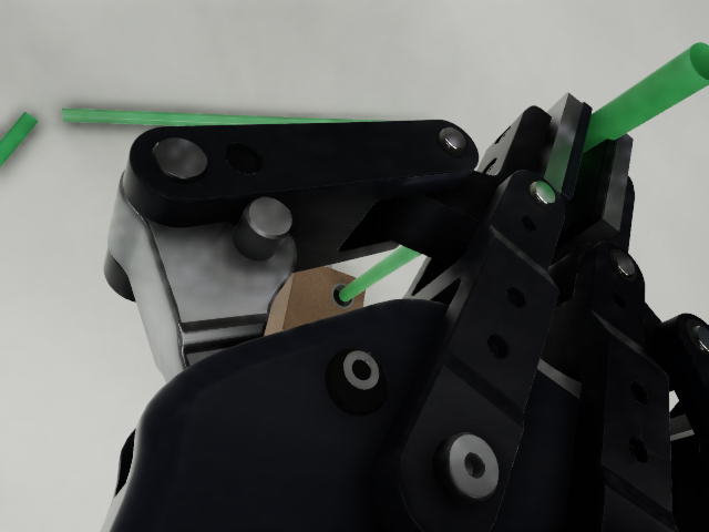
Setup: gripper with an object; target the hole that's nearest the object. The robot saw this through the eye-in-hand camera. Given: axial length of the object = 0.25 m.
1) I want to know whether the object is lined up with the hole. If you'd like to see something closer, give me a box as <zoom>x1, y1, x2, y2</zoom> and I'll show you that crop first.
<zoom>290, 240, 410, 360</zoom>
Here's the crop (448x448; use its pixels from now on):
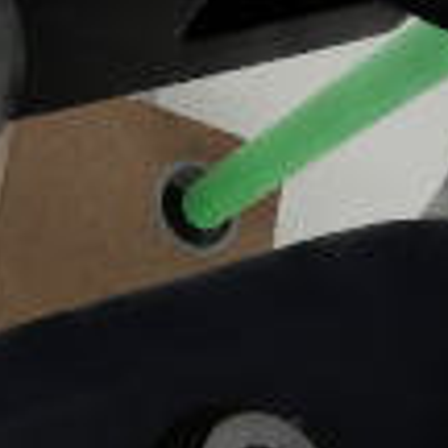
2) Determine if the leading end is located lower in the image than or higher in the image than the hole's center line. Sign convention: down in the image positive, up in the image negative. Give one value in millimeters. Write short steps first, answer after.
Leading end at x=205, y=205, hole at x=197, y=206
Gap along the axis ≈ 2.5 mm
Pushed straight in, it lands at x=197, y=208
Its miss has a component of 1.5 px down in the image
Scale that way ≈ 6.12 px/mm
Offset = 1.5 / 6.12 = 0.2 mm
Final answer: 0.2
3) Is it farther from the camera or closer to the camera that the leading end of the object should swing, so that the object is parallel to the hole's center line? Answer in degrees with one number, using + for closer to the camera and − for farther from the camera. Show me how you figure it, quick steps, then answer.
Leading end at x=205, y=205
50 mm back along its center line: x=300, y=143
If it were straight, that would be at x=379, y=129
The difference has a component of 71.5 px closer to the camera
At about 5.65 px/mm, that's 71.5 / 5.65 = 12.7 mm
Its tail end leans asin(12.7 / 50) = 15° that way, so its leading end points farther from the camera
Final answer: 15
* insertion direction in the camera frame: [-0.51, 0.26, 0.82]
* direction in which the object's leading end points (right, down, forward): [-0.28, 0.22, 0.93]
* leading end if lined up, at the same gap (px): x=204, y=203
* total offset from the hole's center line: 0.3 mm
